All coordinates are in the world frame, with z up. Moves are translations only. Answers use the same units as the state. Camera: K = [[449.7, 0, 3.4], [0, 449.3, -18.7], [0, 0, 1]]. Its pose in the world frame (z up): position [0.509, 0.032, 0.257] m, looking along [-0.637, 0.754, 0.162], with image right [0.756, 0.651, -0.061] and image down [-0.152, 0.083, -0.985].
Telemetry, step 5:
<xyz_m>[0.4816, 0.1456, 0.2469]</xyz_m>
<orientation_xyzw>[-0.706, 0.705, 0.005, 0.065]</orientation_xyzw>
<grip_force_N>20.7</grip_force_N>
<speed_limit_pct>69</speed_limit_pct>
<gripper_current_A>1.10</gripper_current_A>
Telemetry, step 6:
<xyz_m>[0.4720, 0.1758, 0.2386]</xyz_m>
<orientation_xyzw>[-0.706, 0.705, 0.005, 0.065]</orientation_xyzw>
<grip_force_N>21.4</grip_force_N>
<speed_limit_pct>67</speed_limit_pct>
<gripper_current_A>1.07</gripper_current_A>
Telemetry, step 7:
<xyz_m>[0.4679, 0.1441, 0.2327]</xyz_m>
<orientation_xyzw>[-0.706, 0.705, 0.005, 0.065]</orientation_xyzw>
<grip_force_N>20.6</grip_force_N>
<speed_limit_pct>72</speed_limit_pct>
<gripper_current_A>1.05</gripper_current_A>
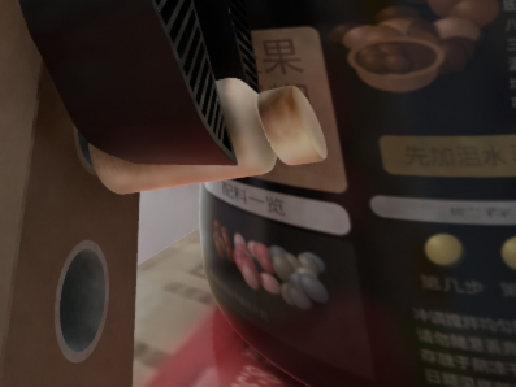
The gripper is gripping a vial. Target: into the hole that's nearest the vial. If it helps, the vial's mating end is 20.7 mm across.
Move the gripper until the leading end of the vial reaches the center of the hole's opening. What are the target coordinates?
[0.4623, 0.1494, 0.2384]
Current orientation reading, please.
[-0.706, 0.705, 0.005, 0.065]
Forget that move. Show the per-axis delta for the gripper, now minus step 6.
[-0.0041, -0.0317, -0.0059]
